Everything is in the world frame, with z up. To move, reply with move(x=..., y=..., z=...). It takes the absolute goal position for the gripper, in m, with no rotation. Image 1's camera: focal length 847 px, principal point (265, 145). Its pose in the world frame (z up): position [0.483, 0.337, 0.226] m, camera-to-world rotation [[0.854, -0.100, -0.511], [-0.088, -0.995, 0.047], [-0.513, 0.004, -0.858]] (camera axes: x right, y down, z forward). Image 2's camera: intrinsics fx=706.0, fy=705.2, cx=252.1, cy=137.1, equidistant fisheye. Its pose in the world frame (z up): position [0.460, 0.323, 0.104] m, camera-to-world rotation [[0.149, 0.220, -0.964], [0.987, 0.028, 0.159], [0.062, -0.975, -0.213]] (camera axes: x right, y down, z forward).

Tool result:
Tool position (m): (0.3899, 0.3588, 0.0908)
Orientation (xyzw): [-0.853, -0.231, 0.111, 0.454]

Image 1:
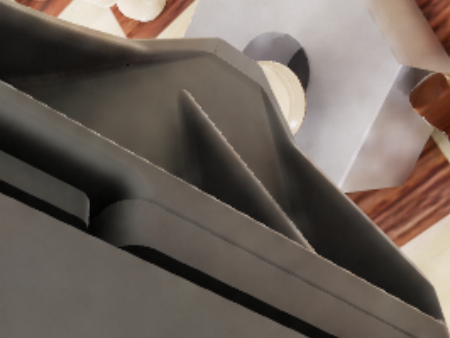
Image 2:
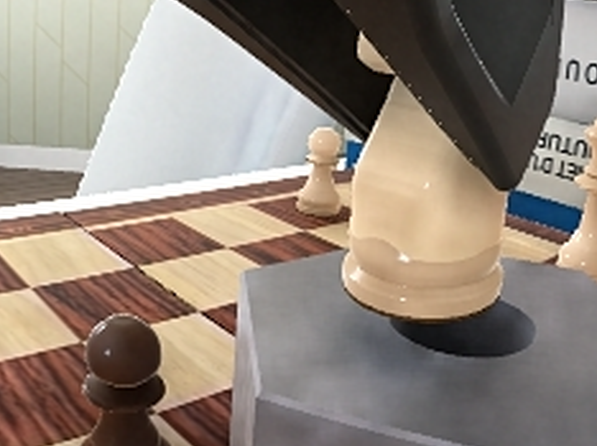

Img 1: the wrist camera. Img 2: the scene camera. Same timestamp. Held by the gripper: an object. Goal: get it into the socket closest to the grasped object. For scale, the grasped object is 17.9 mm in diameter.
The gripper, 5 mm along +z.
move(x=0.3899, y=0.3588, z=0.0958)

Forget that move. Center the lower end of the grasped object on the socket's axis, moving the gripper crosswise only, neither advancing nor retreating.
move(x=0.3880, y=0.3658, z=0.0908)
